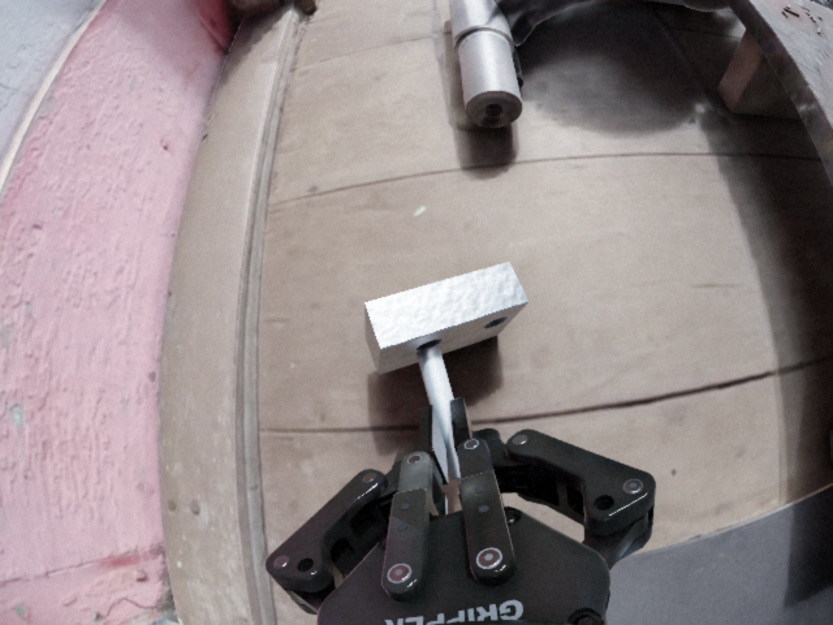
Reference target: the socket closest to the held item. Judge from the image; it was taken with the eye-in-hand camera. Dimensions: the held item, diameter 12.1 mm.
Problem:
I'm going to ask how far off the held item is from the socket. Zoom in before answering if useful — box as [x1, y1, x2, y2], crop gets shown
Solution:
[350, 320, 490, 460]
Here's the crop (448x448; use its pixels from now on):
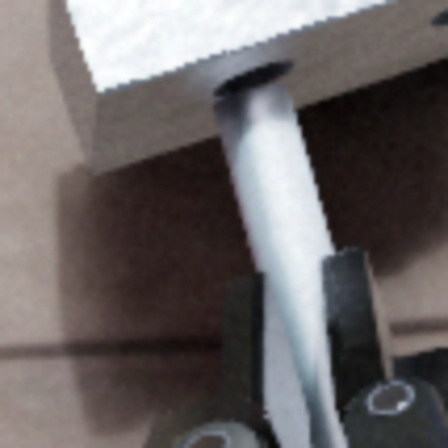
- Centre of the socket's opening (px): [254, 79]
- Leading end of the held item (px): [249, 95]
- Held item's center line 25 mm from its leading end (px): [291, 247]
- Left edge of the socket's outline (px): [212, 95]
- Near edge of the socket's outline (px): [250, 69]
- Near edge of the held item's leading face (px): [246, 88]
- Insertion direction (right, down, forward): [-0.35, -0.89, 0.31]
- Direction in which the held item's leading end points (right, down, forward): [-0.25, -0.93, 0.28]
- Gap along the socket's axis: 2.1 mm
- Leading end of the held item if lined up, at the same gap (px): [258, 90]
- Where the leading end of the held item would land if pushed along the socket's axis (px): [245, 83]
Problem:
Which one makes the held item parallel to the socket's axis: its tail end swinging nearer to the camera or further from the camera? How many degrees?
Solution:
Nearer, 2°
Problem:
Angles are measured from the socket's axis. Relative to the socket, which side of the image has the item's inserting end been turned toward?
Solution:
Right
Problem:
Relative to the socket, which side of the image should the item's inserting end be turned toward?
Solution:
Left
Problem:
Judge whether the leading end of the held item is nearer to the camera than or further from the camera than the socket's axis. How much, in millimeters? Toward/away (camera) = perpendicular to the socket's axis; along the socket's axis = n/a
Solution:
Unclear from this view: somewhere between 9.0 mm nearer and 4.0 mm further. I'd look again from closer, or from another side.
